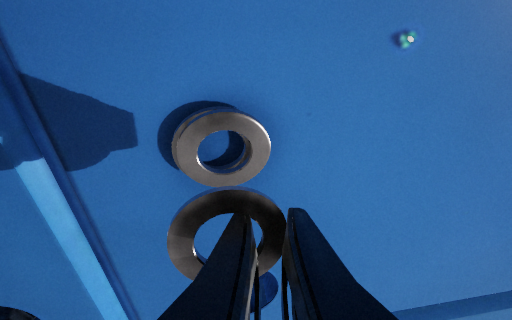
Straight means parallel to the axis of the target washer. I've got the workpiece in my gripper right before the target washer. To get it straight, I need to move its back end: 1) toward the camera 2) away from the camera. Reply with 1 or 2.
2
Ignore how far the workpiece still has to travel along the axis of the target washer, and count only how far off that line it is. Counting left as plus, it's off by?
2.0 mm
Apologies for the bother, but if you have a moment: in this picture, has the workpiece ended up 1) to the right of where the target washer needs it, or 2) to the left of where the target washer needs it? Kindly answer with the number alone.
2
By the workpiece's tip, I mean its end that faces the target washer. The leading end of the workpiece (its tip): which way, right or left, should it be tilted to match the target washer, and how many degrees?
Right, 1.8°
